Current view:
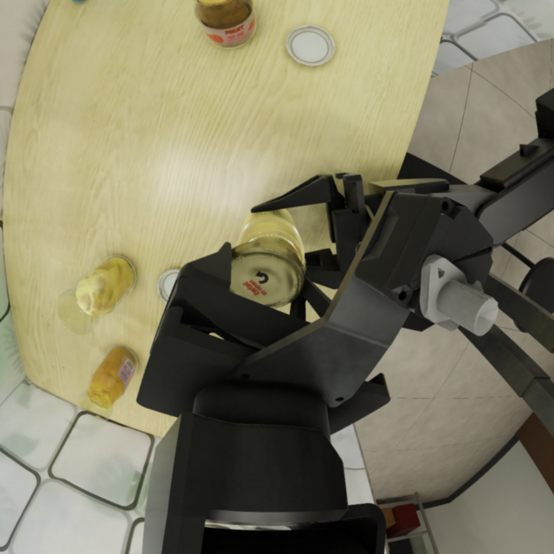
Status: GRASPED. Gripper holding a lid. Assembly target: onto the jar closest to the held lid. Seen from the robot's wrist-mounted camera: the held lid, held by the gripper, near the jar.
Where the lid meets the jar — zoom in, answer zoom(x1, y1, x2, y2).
zoom(160, 180, 330, 350)
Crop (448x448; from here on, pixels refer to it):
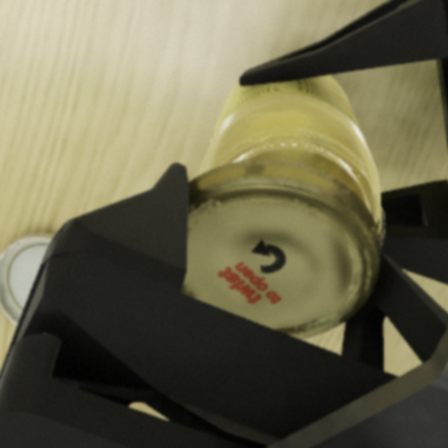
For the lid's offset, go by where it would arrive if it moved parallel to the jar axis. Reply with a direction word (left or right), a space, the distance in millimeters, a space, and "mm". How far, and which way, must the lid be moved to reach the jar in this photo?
right 5.1 mm
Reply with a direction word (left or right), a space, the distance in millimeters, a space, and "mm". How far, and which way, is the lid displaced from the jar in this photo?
left 5.1 mm
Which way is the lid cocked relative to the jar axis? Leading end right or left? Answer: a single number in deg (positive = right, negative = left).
+2
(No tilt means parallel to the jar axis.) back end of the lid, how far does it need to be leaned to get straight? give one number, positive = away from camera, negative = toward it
-20°
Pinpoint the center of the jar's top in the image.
[288, 232]
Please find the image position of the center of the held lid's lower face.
[268, 249]
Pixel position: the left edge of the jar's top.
[193, 230]
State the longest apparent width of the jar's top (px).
188 px
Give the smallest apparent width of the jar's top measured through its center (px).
174 px
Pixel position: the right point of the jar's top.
[383, 234]
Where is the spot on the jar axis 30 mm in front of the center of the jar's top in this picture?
[289, 279]
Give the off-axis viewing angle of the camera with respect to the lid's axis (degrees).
42°
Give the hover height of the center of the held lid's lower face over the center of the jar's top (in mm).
12.1 mm
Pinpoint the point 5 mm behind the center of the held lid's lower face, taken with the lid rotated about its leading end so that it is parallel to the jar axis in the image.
[268, 256]
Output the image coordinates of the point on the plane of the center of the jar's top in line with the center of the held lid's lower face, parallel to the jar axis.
[269, 231]
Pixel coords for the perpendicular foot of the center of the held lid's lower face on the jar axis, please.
[288, 249]
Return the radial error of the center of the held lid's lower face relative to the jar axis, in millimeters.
5.1 mm
